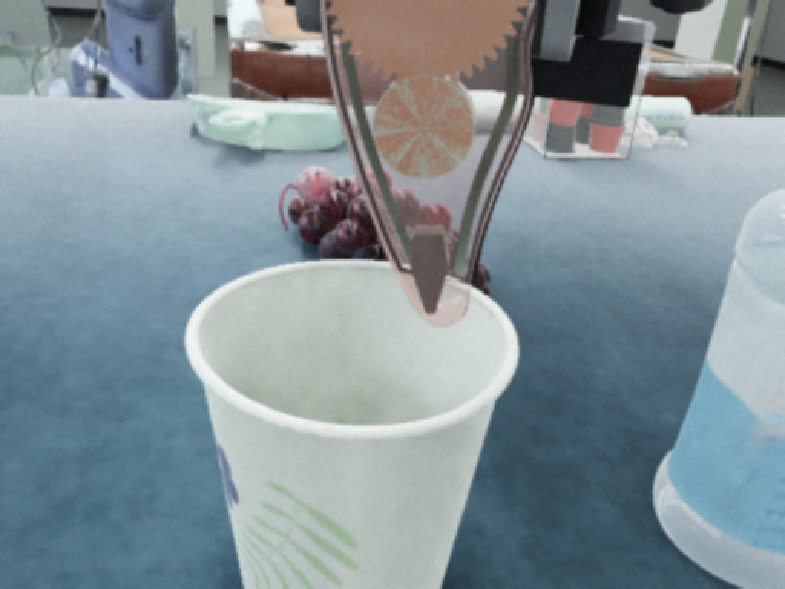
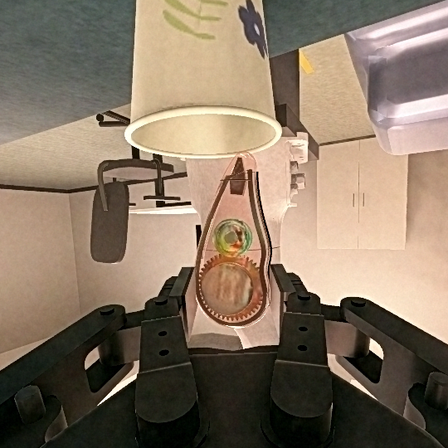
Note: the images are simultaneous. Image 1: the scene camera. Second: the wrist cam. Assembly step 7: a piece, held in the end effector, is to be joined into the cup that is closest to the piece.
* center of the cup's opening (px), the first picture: (360, 326)
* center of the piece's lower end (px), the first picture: (442, 317)
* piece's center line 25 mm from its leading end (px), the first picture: (443, 209)
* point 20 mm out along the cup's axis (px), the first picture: (366, 245)
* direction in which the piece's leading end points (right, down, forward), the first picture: [0.03, 0.90, 0.44]
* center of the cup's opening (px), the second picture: (207, 141)
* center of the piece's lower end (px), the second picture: (245, 152)
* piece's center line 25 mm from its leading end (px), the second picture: (242, 204)
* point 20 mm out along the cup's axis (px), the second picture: (209, 182)
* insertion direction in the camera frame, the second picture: [-0.04, -0.99, -0.12]
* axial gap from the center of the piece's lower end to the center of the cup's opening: 6.3 mm
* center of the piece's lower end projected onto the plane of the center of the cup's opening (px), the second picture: (245, 139)
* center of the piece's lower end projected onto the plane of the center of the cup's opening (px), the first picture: (439, 342)
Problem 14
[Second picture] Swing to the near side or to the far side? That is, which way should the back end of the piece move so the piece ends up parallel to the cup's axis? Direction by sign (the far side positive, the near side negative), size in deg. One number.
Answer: -1
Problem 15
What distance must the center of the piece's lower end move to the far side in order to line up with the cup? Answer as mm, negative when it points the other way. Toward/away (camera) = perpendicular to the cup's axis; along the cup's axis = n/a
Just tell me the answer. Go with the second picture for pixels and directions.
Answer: 0.6
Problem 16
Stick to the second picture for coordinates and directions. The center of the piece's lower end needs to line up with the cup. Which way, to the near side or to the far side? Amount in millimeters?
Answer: 0.6 mm to the far side
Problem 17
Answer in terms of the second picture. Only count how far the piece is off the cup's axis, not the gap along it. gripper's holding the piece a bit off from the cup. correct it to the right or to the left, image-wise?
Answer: to the left
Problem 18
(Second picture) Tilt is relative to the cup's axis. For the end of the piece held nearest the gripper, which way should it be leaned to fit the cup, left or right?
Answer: right
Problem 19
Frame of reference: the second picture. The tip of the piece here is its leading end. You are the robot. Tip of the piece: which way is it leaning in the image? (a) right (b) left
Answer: a
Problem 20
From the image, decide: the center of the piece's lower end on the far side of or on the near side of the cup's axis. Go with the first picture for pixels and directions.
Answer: near side
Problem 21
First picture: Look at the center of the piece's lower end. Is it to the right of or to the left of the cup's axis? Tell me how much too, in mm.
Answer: 18.1 mm right
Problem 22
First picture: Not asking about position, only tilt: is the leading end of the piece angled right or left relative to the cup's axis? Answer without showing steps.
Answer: right
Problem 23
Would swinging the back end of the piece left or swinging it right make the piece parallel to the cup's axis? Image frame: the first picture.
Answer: right
